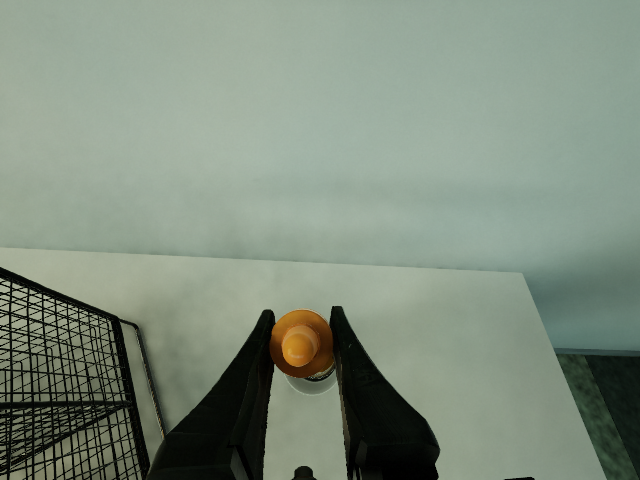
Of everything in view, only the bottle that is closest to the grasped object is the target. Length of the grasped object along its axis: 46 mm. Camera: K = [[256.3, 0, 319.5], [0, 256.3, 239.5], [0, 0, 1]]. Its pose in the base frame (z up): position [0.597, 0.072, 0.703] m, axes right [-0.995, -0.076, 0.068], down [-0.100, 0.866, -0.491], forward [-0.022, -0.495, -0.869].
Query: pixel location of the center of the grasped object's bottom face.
x=302, y=338
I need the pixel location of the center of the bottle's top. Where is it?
x=317, y=351
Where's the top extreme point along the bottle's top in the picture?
x=317, y=331
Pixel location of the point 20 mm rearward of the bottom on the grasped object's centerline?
x=301, y=343
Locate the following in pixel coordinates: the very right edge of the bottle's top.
x=336, y=351
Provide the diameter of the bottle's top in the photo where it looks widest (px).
41 px
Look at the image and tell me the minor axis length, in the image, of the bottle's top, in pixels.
37 px
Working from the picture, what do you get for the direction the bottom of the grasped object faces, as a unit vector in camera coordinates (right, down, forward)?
[-0.03, 0.27, 0.96]
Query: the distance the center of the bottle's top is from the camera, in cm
18.8 cm
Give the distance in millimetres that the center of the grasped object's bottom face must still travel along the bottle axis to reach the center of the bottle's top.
Hard to tell from nearly end-on: roughly 29 to 48 mm. A look from the side would help.
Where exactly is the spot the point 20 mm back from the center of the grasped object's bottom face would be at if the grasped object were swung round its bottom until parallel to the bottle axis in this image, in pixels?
x=303, y=332
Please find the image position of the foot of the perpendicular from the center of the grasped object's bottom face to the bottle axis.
x=321, y=342
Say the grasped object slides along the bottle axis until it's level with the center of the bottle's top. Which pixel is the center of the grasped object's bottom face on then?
x=302, y=348
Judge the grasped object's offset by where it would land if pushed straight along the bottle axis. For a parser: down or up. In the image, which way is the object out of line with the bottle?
up
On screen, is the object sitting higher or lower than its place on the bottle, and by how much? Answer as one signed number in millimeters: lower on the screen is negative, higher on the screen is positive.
+1.7 mm
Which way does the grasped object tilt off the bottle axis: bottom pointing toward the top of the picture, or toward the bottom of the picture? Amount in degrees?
Up, 14°
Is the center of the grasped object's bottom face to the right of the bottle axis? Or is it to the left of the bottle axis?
Left
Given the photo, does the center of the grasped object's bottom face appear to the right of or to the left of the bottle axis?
Left
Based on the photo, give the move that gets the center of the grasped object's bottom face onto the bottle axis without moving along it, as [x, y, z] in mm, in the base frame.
[-10.1, 1.0, 0.0]
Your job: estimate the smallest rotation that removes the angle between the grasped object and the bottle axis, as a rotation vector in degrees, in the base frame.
[14, -1, 0]
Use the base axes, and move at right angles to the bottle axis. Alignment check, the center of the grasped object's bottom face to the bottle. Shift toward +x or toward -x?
-x
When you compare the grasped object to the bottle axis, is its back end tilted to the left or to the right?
Left
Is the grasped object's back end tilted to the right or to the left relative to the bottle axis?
Left
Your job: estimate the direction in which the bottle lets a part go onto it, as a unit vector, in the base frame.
[0.00, 0.00, -1.00]
